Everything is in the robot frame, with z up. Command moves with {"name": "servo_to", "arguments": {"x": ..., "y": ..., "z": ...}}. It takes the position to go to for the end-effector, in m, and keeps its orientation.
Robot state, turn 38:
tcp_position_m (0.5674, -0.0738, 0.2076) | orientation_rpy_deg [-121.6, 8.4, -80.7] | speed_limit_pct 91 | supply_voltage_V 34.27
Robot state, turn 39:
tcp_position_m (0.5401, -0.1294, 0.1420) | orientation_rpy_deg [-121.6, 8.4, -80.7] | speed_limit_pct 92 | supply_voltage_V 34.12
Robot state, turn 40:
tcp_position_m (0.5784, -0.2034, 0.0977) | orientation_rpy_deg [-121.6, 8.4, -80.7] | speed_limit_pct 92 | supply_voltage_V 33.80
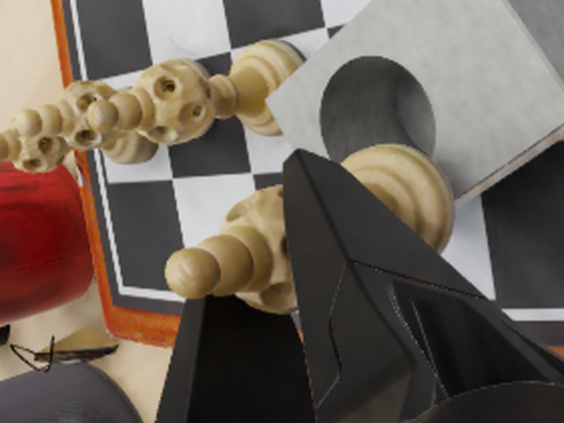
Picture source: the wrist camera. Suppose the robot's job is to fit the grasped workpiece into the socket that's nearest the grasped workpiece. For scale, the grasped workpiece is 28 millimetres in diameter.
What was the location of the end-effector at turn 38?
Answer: (0.5674, -0.0738, 0.2076)
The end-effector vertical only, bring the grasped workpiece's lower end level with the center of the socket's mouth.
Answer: {"name": "servo_to", "arguments": {"x": 0.5784, "y": -0.2034, "z": 0.0940}}
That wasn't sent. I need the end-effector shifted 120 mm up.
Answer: {"name": "servo_to", "arguments": {"x": 0.5784, "y": -0.2034, "z": 0.2177}}
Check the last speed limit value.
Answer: 92%
